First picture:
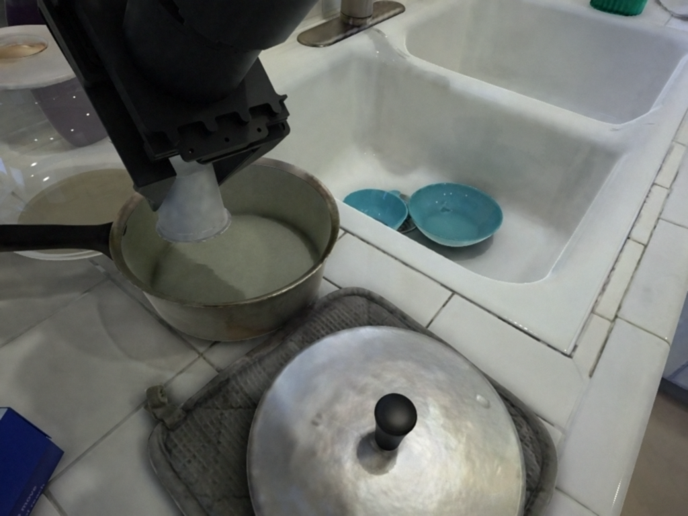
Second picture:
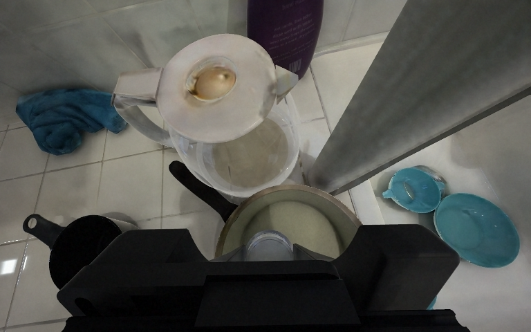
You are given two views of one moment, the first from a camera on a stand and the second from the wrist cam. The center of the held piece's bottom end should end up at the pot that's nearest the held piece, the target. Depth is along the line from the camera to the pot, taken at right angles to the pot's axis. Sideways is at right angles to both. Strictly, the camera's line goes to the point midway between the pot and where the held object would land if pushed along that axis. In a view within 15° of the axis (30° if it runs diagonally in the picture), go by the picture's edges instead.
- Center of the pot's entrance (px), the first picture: (229, 218)
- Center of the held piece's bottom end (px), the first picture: (194, 222)
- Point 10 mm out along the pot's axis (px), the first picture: (226, 208)
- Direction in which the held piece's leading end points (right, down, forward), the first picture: [-0.02, 0.78, 0.62]
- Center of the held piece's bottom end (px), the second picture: (269, 257)
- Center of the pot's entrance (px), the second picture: (293, 265)
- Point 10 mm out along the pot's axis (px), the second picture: (293, 268)
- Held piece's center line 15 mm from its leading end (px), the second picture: (269, 259)
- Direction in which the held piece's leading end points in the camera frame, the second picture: [0.02, 0.40, 0.92]
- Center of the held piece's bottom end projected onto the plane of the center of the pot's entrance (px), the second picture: (269, 256)
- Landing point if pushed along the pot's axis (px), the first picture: (195, 227)
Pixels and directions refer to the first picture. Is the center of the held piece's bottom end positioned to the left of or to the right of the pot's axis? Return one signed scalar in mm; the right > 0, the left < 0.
-24.1
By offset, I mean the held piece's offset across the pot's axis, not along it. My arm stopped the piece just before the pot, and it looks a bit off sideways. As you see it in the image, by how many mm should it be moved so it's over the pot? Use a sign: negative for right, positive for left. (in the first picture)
-24.1 mm
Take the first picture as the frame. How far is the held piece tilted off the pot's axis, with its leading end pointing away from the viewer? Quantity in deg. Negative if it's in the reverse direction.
-8
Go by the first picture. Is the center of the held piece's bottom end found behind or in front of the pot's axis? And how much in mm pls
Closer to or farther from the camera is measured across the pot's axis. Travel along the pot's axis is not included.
In front, 2.0 mm
